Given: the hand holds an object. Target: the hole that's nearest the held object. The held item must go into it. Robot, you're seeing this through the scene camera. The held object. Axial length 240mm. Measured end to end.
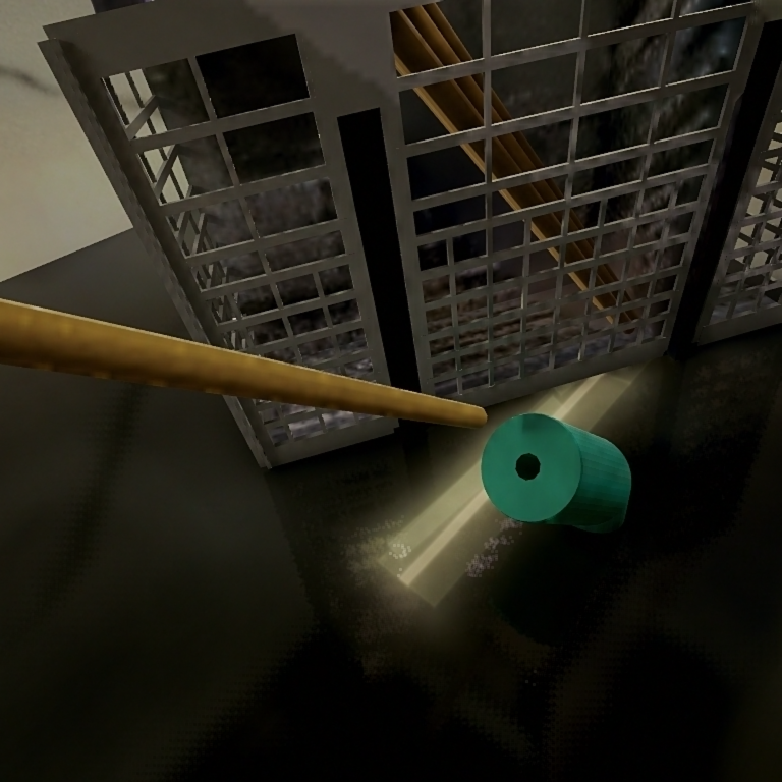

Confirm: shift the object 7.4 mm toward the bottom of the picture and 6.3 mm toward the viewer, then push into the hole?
No. Tilt the object's tail end 4.4° toward the top of the picture and 2.8° toward the viewer, pivoting on its leading end. Then make that move, and push it straight in.
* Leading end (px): [480, 418]
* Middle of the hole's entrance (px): [527, 466]
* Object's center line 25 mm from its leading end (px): [400, 403]
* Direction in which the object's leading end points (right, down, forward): [0.69, 0.14, 0.71]
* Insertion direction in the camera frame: [0.64, 0.21, 0.74]
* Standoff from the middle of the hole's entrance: 14.3 mm
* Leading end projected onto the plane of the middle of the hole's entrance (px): [511, 428]
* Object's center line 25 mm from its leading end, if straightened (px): [408, 394]
